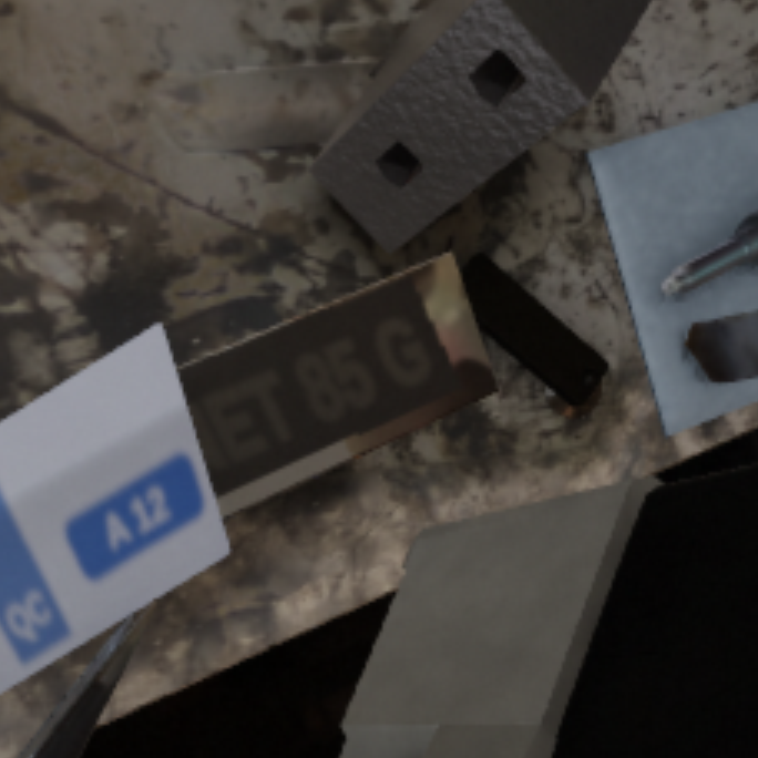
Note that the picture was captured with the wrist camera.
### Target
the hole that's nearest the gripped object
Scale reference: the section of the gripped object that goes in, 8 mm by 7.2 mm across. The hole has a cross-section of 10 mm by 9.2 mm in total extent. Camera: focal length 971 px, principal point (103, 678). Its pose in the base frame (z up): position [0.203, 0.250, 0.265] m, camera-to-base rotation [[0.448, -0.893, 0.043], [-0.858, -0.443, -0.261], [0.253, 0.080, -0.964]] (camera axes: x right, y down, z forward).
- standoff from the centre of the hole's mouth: 141 mm
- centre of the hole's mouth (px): (496, 79)
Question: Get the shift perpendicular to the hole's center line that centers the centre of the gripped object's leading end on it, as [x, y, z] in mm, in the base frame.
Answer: [1.5, 1.1, 5.9]
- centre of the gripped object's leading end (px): (148, 600)
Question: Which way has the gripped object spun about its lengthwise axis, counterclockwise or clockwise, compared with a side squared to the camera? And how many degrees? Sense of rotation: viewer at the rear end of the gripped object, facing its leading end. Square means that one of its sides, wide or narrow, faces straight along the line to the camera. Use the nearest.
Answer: 17° clockwise
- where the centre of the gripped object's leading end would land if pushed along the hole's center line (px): (479, 102)
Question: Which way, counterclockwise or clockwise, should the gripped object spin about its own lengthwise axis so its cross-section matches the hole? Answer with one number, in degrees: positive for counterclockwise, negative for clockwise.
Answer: 2
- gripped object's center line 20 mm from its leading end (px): (88, 695)
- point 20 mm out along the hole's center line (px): (456, 139)
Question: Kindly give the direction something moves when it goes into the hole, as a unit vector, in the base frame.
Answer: [0.96, -0.18, -0.22]
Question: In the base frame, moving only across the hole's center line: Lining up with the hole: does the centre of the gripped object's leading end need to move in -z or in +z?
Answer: +z
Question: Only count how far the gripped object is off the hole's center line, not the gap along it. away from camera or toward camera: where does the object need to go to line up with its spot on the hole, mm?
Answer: toward camera, 6 mm
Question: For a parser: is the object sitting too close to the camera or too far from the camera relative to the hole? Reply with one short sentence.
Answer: It is too far from the camera.
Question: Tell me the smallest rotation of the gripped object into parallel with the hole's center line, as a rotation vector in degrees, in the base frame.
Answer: [0, 3, -2]
